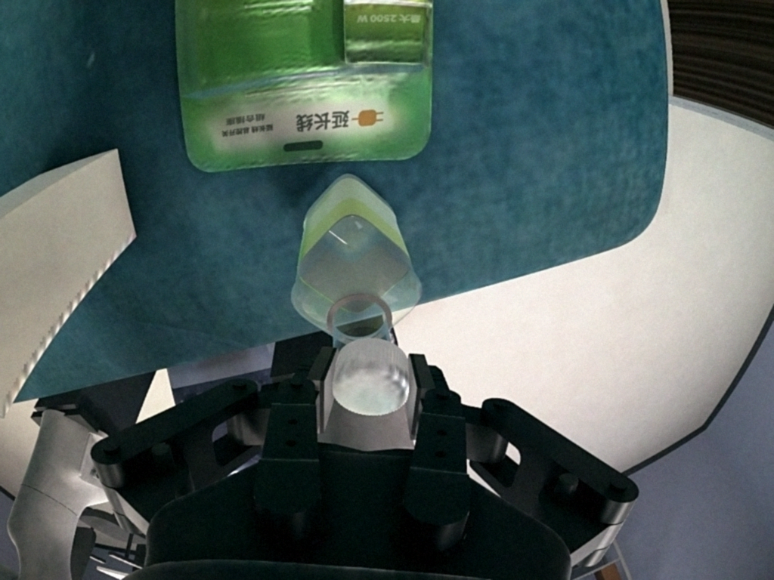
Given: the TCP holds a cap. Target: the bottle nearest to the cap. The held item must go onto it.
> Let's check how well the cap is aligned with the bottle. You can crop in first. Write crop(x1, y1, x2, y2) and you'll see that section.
crop(280, 260, 440, 420)
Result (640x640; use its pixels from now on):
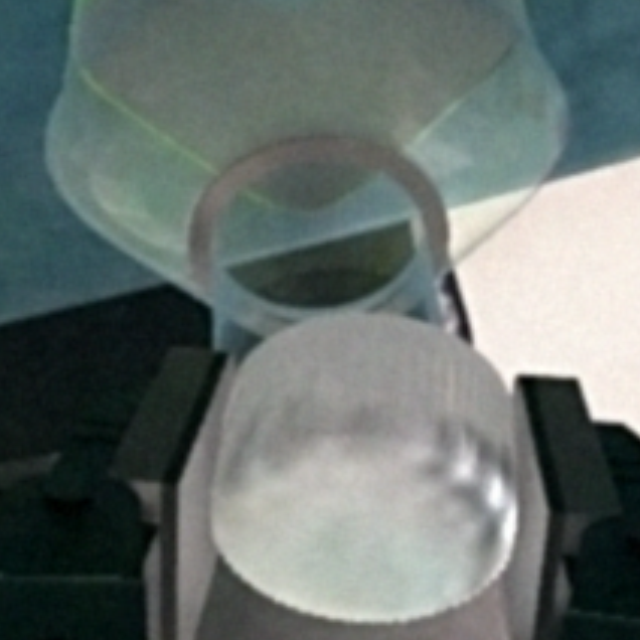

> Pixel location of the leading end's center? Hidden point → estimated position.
[370, 417]

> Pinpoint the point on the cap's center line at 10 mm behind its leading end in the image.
[365, 484]

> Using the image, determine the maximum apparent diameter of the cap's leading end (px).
286

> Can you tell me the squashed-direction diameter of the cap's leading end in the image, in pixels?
197

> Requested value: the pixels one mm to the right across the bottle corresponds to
8.3

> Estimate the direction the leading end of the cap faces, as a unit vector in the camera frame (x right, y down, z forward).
[0.03, -0.56, 0.83]

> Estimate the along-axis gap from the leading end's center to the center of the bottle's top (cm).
2.35

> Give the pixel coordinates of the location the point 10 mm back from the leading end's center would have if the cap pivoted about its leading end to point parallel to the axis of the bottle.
[380, 484]

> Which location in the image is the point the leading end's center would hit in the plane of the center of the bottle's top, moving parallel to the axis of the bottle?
[352, 281]

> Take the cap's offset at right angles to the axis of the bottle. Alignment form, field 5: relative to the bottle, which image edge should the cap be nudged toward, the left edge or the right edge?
Left edge

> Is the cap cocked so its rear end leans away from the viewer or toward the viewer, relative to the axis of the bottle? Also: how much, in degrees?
1° toward

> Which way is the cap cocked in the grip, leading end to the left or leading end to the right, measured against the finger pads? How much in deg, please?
0°

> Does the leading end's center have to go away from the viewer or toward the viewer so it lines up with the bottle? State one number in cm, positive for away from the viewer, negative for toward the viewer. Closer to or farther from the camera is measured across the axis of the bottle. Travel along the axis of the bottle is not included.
-0.60

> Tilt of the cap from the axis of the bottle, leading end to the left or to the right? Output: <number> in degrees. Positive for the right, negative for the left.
9

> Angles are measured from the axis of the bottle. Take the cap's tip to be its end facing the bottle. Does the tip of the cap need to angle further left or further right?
Further left

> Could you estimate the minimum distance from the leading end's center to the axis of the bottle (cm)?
0.69
